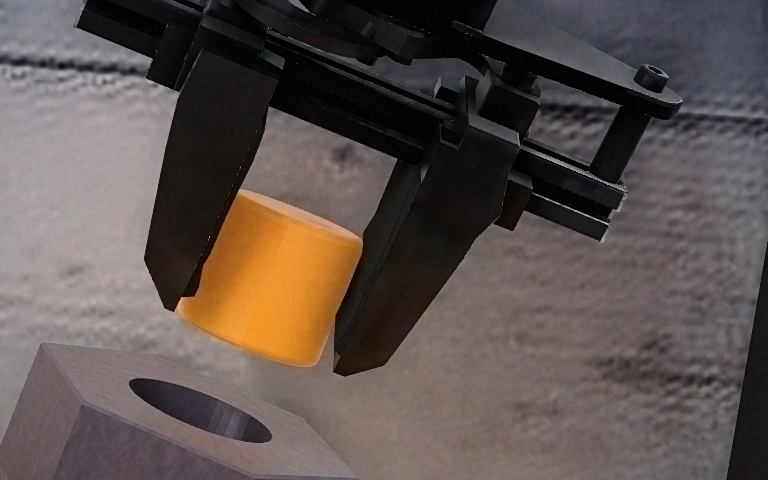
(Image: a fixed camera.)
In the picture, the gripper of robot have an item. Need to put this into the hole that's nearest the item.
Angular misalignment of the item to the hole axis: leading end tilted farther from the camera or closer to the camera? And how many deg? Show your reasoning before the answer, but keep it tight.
Leading end at [245, 339]
20 mm back along its center line: [286, 238]
If it were straight, that would be at [286, 239]
The difference has a component of 0.8 px farther from the camera
At about 0.82 px/mm, that's 0.8 / 0.82 = 1.0 mm
Its tail end leans asin(1.0 / 20) = 3° that way, so its leading end points closer to the camera
Answer: closer, 3°
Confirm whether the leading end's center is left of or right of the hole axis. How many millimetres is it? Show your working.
Leading end at [245, 339], hole at [200, 409]
Gap along the axis ≈ 15.2 mm
Pushed straight in, it lands at [215, 415]
Its miss has a component of 15.4 px right
Scale that way ≈ 5.46 px/mm
Offset = 15.4 / 5.46 = 2.8 mm
Answer: right, 2.8 mm
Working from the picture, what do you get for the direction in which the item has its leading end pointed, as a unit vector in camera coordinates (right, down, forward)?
[-0.37, 0.92, 0.08]
